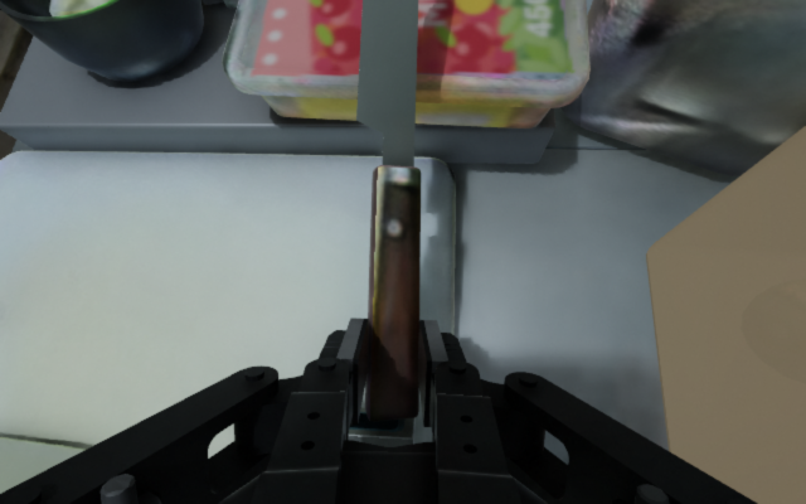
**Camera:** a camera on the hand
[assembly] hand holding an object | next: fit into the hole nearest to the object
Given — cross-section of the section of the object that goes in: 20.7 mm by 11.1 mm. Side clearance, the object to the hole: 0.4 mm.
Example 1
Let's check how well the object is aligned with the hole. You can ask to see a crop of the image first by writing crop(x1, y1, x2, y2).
crop(310, 260, 540, 490)
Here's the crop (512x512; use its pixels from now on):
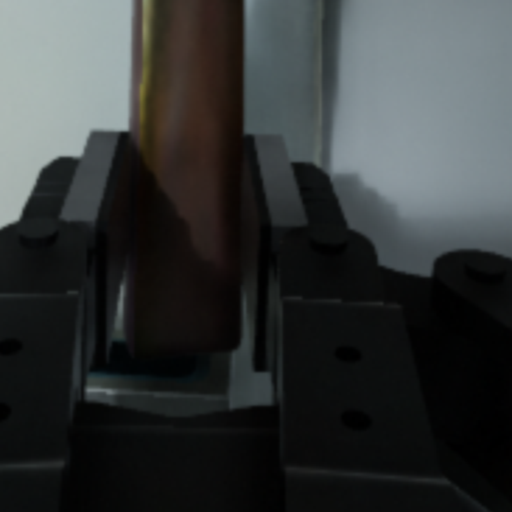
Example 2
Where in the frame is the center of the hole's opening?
(136, 358)
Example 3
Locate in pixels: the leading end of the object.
(182, 347)
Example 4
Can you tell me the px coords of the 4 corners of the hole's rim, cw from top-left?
(84, 339), (199, 346), (193, 378), (70, 371)
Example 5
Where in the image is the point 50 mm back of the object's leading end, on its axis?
(188, 71)
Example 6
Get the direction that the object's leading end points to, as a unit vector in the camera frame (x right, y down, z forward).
[-0.02, 1.00, 0.09]
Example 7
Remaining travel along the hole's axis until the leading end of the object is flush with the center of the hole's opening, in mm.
2.1 mm
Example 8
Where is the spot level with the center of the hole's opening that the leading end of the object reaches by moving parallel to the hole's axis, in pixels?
(181, 358)
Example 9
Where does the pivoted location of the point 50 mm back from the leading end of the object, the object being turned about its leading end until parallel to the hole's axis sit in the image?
(187, 70)
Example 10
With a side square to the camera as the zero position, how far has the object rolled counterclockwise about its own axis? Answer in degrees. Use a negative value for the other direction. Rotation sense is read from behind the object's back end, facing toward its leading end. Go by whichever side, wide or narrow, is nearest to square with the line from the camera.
+12.6
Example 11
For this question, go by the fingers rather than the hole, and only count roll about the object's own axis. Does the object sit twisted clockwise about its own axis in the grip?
No
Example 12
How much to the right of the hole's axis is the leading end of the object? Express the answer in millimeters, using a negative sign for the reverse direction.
+8.0
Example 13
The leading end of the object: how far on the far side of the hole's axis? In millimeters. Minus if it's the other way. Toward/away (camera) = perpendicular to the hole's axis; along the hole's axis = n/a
0.0
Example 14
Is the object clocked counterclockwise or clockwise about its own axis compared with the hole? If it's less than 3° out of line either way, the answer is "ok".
Counterclockwise
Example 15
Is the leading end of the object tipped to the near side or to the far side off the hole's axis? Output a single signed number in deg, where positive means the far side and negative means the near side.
+0.9
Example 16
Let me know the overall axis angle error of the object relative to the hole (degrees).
0.9°
